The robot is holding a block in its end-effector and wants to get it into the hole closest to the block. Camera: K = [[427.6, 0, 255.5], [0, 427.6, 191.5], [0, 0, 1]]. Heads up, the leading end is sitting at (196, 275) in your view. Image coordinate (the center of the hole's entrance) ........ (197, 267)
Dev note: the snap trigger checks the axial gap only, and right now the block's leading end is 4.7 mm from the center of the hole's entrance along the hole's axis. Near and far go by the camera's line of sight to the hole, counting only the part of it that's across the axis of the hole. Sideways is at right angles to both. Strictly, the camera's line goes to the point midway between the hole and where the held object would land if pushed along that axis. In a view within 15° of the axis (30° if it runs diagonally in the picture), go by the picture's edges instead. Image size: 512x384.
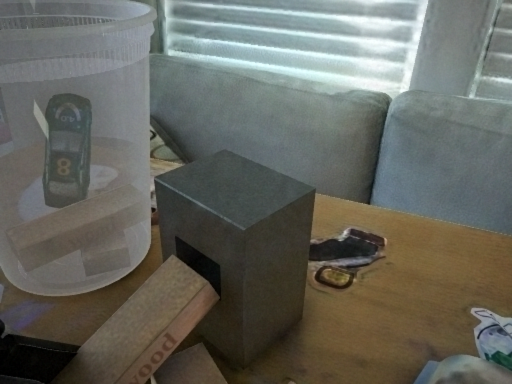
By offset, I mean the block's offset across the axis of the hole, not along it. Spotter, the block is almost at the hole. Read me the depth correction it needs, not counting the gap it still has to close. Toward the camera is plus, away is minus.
-4.3 mm

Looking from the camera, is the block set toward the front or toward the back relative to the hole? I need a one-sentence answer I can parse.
It is set toward the front.

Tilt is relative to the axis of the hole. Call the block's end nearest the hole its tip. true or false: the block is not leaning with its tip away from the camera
true

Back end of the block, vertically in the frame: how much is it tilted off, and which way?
16°, down

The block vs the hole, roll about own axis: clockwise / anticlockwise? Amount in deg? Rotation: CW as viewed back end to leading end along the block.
0°

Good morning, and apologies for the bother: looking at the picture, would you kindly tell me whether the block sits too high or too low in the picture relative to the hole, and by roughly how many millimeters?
Too low, by 2.7 mm

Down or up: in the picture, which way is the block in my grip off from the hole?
down

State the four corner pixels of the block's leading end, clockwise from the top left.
(172, 253), (208, 281), (221, 298), (185, 270)

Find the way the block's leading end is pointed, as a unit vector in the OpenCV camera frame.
[0.65, -0.68, 0.35]

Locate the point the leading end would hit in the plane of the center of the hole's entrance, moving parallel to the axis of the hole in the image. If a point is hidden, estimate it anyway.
(204, 270)
